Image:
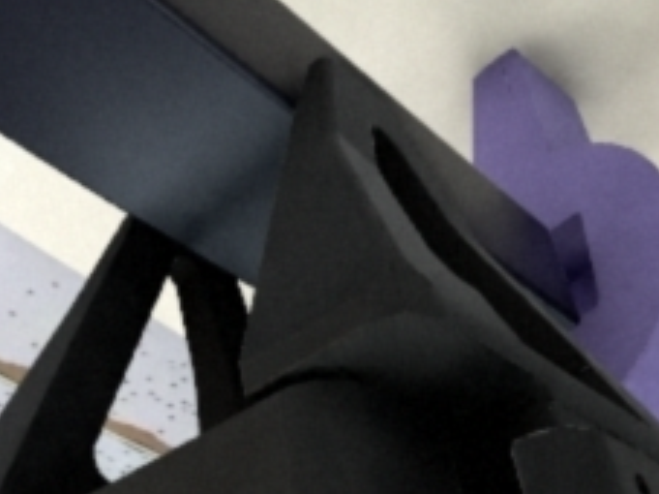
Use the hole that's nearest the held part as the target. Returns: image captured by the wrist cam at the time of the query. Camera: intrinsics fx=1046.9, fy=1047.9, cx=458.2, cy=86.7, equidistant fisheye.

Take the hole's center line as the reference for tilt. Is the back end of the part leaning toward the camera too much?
Yes
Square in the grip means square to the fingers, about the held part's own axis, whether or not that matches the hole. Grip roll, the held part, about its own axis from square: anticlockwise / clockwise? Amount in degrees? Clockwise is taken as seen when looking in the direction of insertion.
0°
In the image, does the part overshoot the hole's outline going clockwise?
No.
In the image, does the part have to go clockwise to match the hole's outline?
Yes.
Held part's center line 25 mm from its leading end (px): [433, 268]
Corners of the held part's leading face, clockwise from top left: [424, 301], [549, 227], [585, 325], [449, 400]
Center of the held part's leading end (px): [500, 313]
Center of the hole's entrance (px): [527, 296]
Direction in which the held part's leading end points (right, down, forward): [0.56, 0.51, 0.65]
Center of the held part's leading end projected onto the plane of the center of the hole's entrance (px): [520, 326]
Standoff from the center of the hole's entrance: 6.5 mm
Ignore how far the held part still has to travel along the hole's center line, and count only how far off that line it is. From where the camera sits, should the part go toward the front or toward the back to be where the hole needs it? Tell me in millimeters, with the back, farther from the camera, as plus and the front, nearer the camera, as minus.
+3.9 mm
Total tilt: 13°
